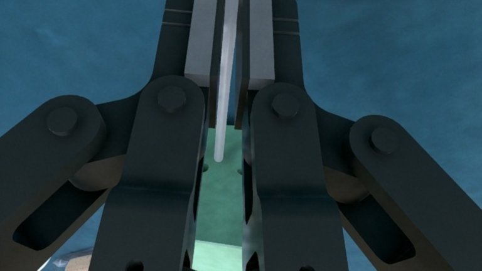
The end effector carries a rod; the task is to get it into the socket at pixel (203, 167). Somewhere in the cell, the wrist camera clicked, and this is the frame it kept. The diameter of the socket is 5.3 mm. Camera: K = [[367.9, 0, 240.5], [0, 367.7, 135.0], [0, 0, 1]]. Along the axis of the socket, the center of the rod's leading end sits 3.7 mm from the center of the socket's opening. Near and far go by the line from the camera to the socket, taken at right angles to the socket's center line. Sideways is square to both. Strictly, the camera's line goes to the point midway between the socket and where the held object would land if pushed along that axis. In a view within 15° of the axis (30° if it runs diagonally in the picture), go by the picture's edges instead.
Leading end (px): [218, 158]
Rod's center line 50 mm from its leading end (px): [223, 95]
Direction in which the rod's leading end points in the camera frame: [-0.09, 0.53, 0.84]
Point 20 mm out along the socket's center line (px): [192, 143]
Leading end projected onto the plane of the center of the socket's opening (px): [220, 162]
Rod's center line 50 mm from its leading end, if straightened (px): [190, 83]
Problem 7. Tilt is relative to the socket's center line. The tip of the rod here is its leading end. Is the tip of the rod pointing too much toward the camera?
No
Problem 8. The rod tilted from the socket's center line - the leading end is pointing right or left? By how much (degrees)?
Left, 11.3°
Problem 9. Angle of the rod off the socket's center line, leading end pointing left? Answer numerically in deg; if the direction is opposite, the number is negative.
11.3
